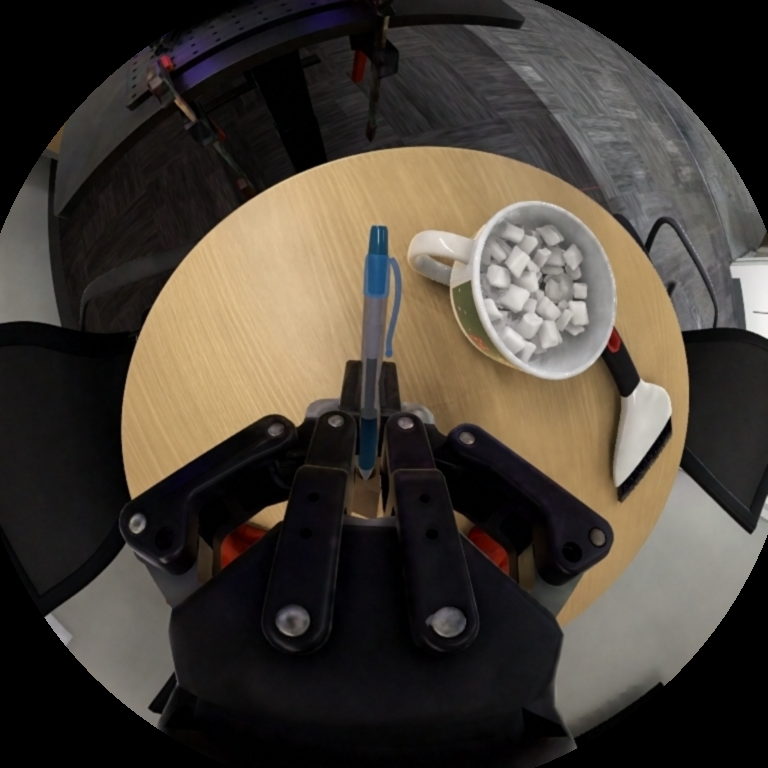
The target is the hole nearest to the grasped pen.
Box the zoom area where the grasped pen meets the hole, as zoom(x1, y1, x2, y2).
zoom(310, 420, 410, 520)
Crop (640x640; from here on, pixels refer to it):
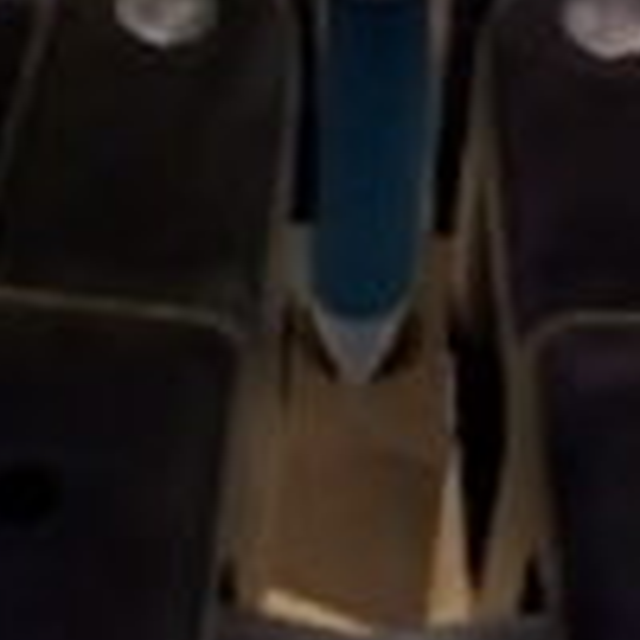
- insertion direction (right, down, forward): [-0.08, 0.83, 0.55]
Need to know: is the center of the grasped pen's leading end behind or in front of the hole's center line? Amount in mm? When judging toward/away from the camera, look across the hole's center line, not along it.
in front, 6.8 mm
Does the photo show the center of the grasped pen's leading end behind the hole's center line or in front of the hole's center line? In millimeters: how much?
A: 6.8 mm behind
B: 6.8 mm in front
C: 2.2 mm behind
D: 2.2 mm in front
B
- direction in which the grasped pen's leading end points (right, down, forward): [-0.08, 0.83, 0.55]
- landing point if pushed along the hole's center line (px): (355, 384)
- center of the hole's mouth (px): (360, 330)
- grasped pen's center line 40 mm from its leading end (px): (371, 77)
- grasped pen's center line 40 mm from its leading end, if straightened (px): (373, 76)
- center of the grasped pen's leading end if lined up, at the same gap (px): (360, 324)
